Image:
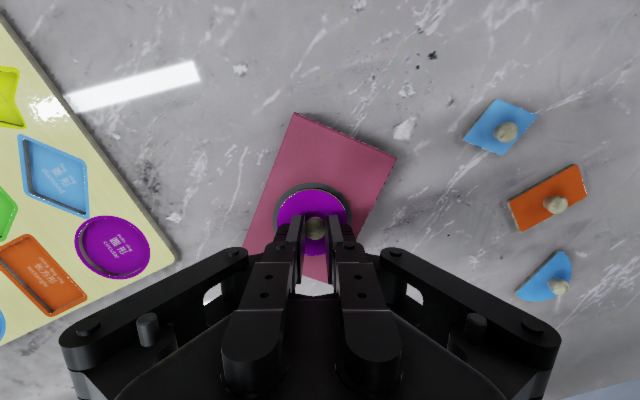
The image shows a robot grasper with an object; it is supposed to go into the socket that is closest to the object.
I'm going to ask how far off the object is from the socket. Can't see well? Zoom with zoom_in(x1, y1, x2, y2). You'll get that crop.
zoom_in(240, 150, 370, 280)
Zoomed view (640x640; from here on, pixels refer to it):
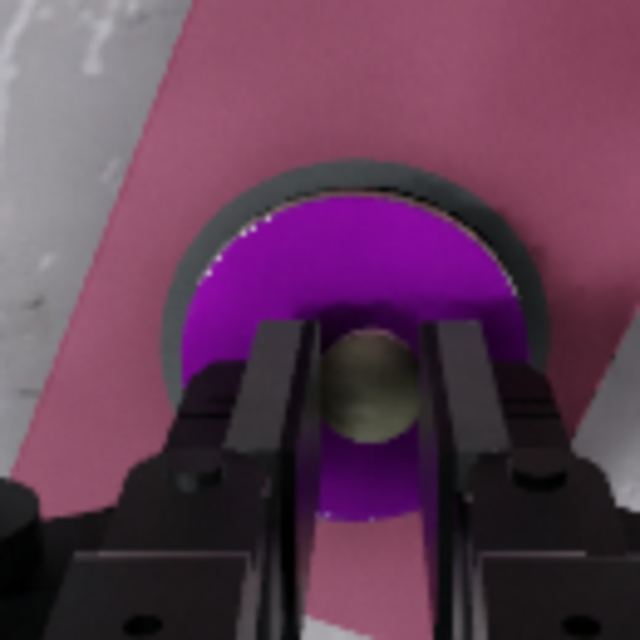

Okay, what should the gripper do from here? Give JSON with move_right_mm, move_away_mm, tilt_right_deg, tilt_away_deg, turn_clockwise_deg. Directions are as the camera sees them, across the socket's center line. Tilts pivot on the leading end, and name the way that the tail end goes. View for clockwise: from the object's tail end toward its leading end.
{"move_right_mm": 0.2, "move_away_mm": 1.3, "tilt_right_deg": 3, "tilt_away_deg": 1, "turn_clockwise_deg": 0}
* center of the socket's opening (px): [356, 347]
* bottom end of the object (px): [355, 354]
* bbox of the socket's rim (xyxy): [186, 185, 524, 499]
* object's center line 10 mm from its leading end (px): [354, 385]
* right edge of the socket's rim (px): [525, 332]
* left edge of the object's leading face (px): [184, 366]
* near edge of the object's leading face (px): [341, 187]
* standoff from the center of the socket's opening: 5.1 mm
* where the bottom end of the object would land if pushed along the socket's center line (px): [354, 338]
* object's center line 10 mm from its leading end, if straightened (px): [358, 386]
